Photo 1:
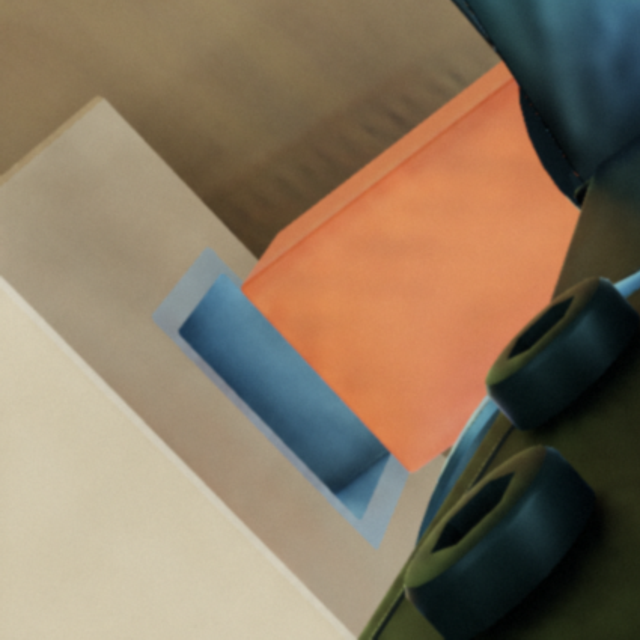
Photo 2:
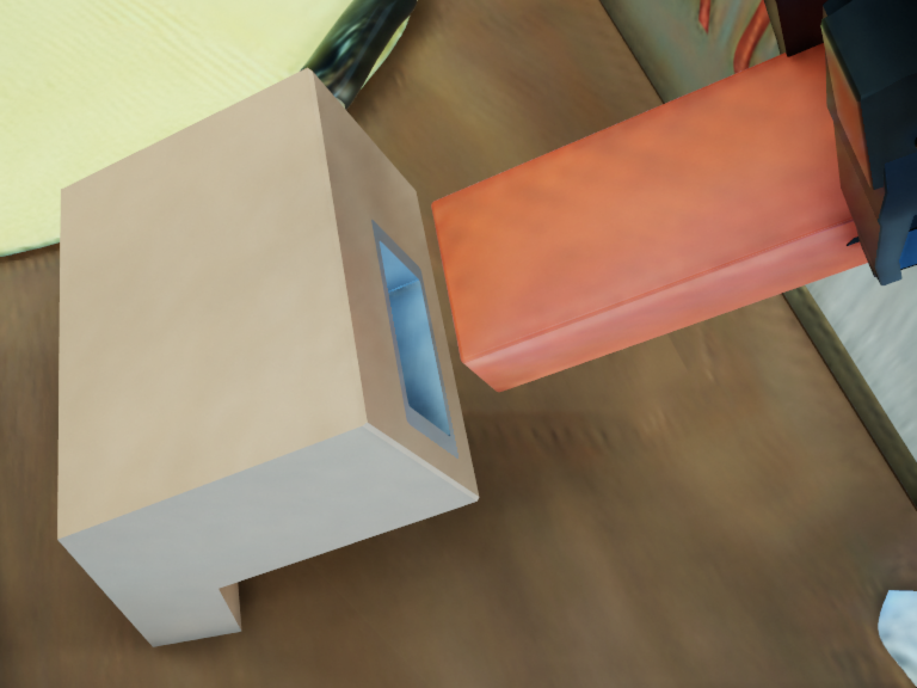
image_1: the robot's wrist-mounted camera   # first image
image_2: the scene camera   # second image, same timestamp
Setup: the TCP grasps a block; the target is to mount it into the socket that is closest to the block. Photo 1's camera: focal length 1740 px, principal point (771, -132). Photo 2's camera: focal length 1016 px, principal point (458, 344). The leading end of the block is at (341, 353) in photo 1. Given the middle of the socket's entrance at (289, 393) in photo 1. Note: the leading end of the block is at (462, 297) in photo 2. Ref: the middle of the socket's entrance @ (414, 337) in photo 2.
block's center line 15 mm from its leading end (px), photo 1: (442, 277)
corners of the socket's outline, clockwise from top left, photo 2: (378, 239), (419, 280), (451, 437), (408, 405)
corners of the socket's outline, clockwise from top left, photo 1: (222, 271), (392, 449), (360, 522), (176, 332)
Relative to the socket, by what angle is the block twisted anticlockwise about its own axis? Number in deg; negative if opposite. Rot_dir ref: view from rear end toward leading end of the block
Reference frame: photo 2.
+1
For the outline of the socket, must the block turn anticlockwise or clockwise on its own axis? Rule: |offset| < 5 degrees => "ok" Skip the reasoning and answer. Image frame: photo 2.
ok
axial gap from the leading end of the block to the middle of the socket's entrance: 11 mm
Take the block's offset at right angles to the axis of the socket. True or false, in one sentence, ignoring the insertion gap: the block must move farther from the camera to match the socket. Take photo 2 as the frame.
True, it must move farther from the camera.
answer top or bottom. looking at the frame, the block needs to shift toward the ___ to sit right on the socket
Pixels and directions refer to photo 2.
bottom
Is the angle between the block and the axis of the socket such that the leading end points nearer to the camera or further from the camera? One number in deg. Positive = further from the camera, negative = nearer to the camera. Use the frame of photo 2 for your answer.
+1
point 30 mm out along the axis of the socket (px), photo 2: (592, 268)
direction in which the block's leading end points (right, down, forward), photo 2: [-0.89, 0.33, 0.30]
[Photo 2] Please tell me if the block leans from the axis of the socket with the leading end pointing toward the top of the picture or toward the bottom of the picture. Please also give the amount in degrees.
1 degree up
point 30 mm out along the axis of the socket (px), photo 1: (483, 240)
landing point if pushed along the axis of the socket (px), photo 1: (272, 407)
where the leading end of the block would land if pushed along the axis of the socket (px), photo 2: (401, 322)
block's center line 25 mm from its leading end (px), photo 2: (618, 237)
